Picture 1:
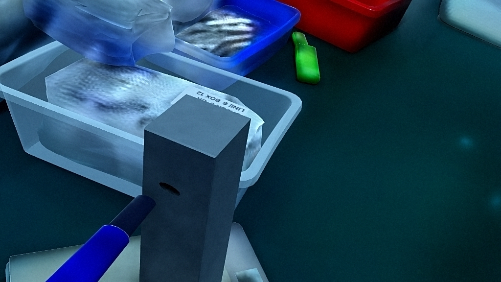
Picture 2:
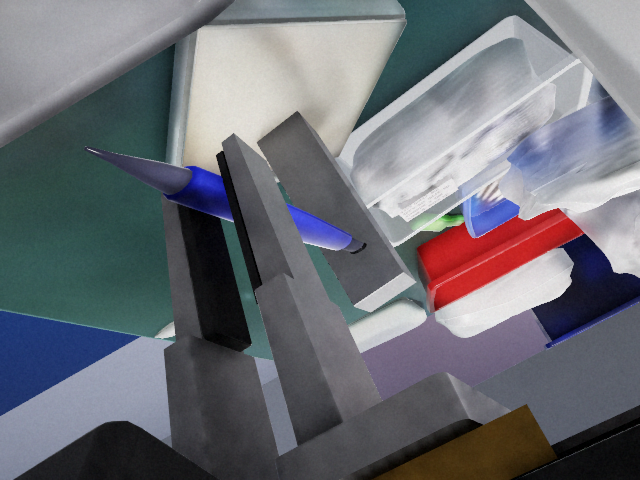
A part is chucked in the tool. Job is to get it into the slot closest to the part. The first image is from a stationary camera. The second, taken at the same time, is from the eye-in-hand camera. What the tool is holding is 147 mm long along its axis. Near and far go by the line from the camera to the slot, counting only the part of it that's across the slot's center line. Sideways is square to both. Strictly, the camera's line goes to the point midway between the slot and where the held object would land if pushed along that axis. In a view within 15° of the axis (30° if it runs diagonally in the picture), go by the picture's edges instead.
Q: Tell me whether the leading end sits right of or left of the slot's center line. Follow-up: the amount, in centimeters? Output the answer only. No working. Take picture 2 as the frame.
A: Right, 0.31 cm
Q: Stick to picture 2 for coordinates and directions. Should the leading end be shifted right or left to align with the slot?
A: Left
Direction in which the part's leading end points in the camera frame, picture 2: [0.39, 0.13, 0.91]
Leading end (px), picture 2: [358, 247]
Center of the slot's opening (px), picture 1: [169, 189]
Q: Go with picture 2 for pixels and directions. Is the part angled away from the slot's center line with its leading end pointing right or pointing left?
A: Right
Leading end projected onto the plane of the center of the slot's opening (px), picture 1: [166, 180]
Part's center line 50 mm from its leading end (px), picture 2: [311, 230]
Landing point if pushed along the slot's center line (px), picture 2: [364, 252]
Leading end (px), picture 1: [149, 196]
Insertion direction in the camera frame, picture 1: [0.41, -0.48, 0.78]
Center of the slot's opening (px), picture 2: [358, 248]
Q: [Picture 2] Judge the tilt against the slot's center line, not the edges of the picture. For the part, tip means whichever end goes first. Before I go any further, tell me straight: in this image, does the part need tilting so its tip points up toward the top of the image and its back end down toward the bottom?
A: No
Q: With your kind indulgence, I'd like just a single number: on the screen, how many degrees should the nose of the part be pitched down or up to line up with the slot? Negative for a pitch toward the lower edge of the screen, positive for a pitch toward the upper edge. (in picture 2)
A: -5°
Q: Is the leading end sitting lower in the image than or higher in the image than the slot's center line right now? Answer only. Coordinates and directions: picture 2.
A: Lower
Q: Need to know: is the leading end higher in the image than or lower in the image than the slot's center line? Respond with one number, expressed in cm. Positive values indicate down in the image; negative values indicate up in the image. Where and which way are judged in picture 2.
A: 0.21
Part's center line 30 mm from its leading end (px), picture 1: [97, 254]
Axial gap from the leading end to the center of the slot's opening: 1.02 cm
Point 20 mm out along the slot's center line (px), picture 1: [136, 223]
